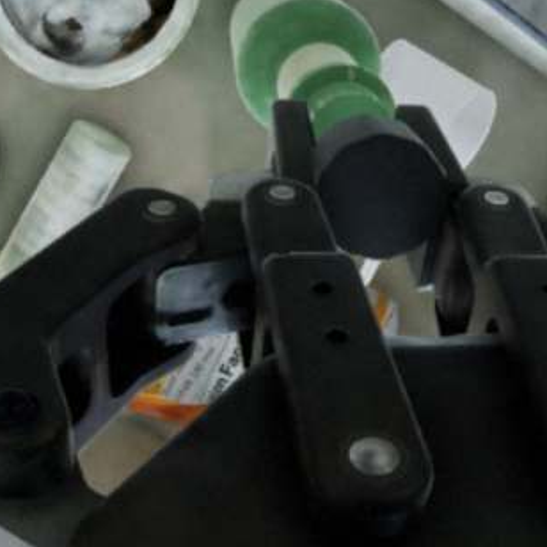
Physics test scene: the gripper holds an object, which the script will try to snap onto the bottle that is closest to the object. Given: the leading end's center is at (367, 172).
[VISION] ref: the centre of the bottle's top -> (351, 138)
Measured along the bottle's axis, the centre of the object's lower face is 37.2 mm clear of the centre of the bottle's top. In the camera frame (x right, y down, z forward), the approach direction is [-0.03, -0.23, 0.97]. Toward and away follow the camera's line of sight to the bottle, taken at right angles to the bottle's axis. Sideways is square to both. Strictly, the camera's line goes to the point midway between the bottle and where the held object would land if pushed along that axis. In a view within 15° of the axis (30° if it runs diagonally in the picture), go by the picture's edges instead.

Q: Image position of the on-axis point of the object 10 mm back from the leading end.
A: (376, 191)
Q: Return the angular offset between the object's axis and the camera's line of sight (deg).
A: 21°
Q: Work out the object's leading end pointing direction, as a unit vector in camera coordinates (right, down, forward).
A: [-0.01, -0.24, 0.97]
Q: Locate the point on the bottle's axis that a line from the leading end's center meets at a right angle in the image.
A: (384, 193)
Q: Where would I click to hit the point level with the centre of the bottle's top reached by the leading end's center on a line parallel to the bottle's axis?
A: (337, 121)
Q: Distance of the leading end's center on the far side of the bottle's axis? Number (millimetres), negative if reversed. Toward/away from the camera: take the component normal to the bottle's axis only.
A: -5
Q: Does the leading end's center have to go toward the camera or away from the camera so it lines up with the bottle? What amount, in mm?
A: Away, 5 mm
